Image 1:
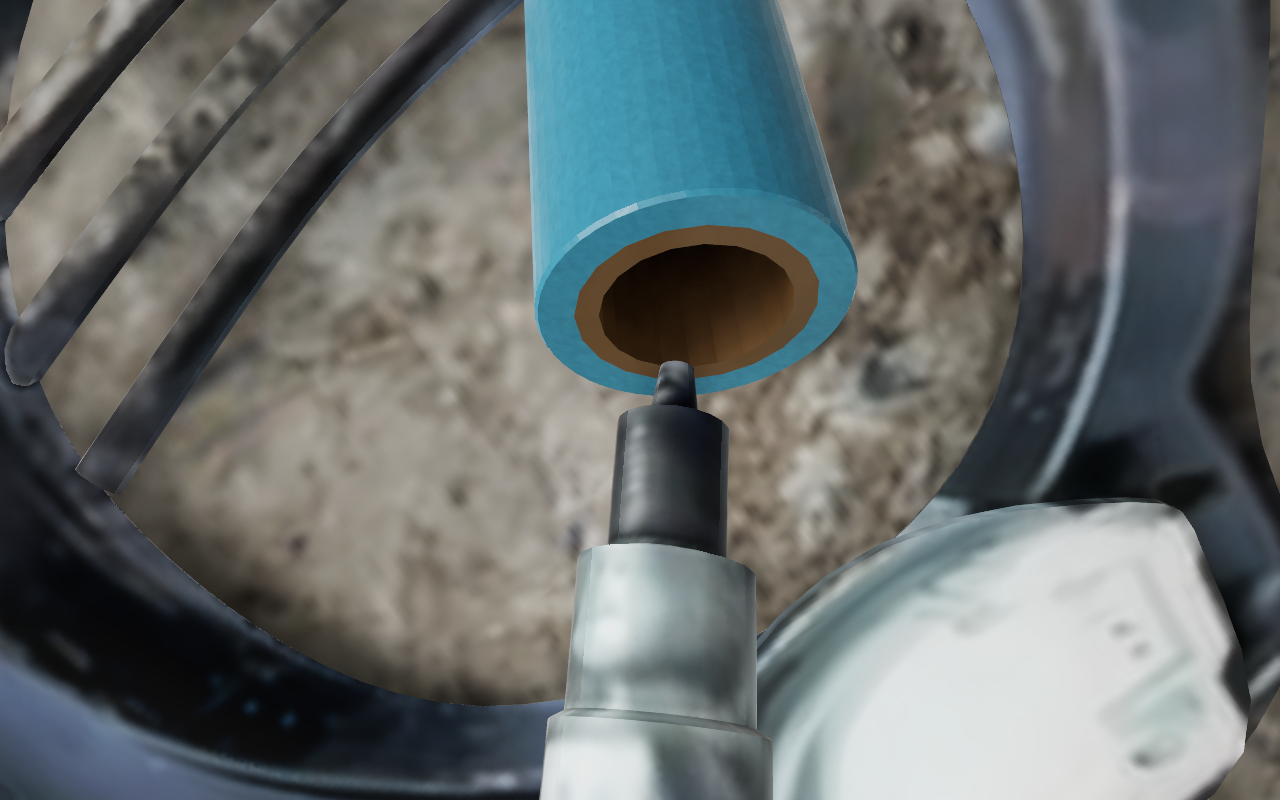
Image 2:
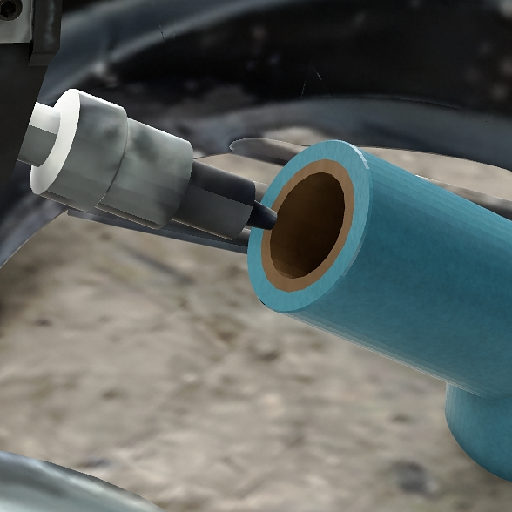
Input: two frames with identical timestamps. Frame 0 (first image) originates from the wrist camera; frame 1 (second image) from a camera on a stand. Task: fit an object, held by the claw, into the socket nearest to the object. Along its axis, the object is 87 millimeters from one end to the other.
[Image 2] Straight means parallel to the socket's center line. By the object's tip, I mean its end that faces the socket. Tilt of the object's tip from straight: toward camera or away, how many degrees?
Toward, 10°
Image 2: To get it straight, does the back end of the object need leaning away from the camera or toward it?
Toward the camera
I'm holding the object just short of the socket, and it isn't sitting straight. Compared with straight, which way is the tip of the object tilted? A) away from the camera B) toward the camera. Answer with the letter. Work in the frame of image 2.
B
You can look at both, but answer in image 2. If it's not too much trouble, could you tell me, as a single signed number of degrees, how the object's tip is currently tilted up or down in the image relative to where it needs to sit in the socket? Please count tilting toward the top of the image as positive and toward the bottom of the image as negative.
+3°
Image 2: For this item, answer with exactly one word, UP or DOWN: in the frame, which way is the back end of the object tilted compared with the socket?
DOWN
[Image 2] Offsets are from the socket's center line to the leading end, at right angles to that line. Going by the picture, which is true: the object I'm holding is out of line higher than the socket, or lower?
lower
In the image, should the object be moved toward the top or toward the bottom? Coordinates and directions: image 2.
Top
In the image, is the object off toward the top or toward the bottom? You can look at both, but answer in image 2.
Bottom
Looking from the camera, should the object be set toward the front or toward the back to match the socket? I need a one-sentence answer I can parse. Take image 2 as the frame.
It should be set toward the front.
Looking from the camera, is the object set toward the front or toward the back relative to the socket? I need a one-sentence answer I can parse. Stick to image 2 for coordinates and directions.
It is set toward the back.
